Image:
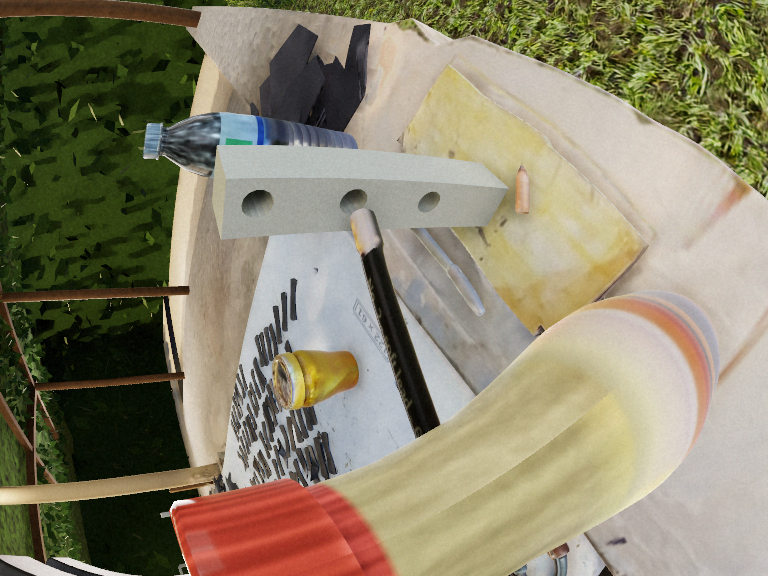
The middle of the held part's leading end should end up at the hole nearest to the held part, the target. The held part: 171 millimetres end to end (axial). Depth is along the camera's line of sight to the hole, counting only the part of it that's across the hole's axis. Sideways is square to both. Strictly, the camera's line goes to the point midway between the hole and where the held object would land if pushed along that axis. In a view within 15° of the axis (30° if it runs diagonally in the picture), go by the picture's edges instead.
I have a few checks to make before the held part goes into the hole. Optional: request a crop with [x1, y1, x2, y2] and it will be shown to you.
[310, 170, 450, 310]
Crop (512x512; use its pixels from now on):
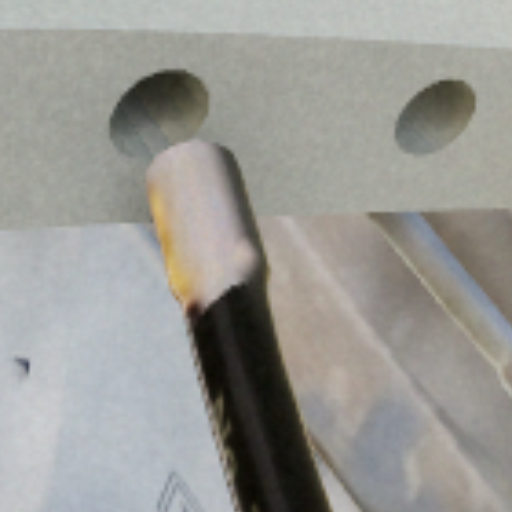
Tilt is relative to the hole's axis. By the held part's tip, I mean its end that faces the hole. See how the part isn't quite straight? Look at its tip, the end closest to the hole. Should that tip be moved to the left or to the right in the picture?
Left
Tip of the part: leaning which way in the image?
Right
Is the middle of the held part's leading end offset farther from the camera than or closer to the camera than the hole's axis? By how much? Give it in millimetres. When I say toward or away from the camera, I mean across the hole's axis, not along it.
2 mm farther
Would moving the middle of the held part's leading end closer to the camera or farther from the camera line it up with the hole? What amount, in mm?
2 mm closer
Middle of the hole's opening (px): [159, 115]
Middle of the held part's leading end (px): [190, 171]
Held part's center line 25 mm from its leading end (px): [238, 322]
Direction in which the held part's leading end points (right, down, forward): [-0.25, -0.80, 0.55]
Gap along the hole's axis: 9 mm
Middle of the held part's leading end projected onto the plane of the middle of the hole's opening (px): [160, 127]
